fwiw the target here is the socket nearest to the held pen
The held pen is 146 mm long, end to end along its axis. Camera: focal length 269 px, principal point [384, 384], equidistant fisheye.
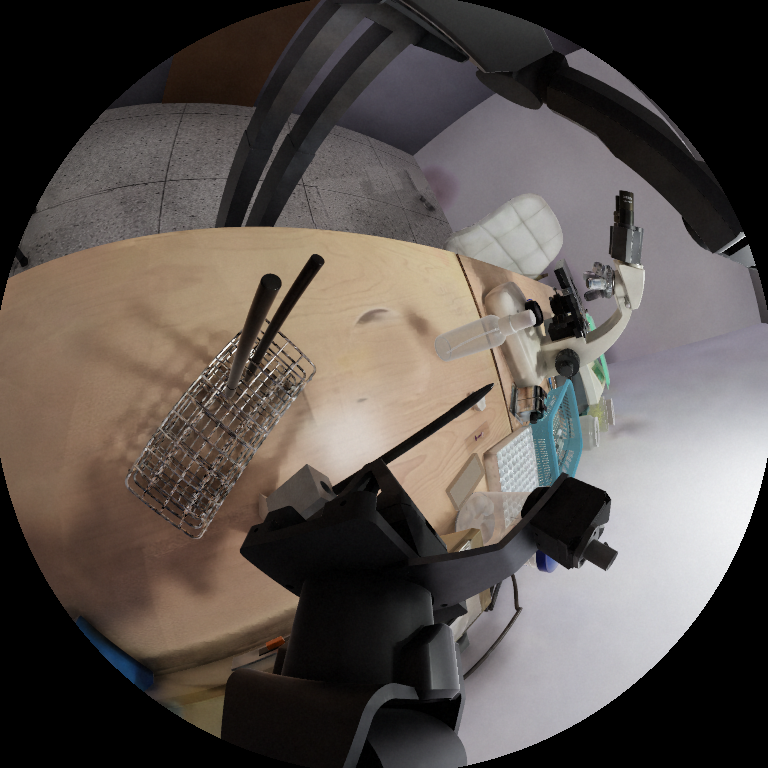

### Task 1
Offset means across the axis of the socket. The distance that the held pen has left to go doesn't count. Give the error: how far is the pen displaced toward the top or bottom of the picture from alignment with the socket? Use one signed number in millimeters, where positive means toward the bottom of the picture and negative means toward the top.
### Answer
+6.4 mm
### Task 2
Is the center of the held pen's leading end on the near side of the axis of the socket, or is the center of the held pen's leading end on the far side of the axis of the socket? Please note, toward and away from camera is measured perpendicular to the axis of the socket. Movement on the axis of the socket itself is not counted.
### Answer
Far side
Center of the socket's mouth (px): [325, 487]
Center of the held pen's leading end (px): [334, 491]
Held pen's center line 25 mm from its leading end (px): [362, 474]
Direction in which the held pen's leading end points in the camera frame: [-0.83, 0.55, -0.06]
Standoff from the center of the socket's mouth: 1.0 mm
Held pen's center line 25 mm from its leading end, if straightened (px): [359, 471]
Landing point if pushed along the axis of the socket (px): [333, 492]
